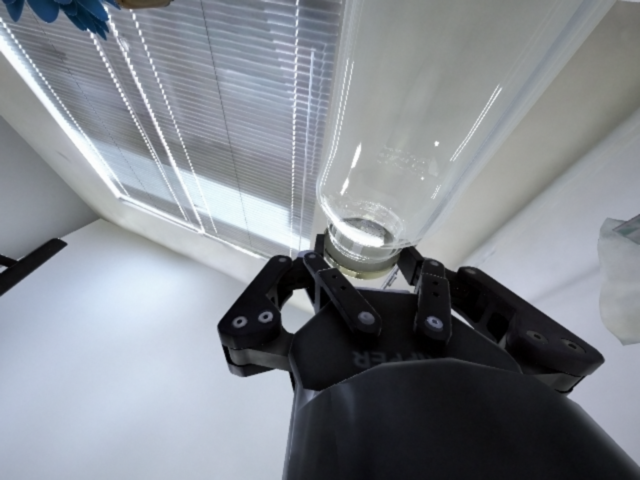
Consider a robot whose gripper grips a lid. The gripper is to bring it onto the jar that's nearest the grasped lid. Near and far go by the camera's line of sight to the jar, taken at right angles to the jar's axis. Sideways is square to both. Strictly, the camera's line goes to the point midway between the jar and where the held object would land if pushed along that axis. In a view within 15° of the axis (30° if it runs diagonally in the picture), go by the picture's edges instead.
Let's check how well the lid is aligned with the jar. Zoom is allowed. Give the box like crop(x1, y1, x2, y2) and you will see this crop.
crop(280, 180, 420, 320)
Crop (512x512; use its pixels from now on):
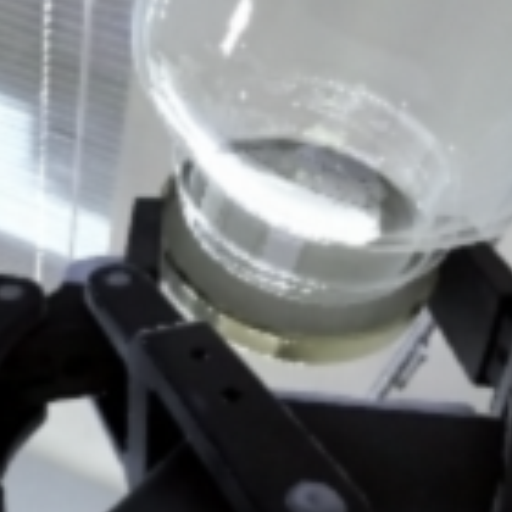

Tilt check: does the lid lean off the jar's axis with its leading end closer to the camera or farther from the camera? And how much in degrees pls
0°
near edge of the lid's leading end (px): [253, 326]
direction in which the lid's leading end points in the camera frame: [0.07, -0.70, -0.71]
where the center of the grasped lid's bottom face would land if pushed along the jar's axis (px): [303, 205]

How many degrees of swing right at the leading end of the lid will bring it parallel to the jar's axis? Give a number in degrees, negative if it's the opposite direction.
4

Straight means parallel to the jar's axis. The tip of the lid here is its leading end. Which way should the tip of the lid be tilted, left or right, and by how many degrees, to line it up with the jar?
Right, 4 degrees
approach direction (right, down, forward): [0.12, -0.68, -0.73]
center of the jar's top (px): [301, 204]
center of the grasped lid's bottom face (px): [296, 223]
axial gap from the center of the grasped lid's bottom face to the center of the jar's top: 6 mm
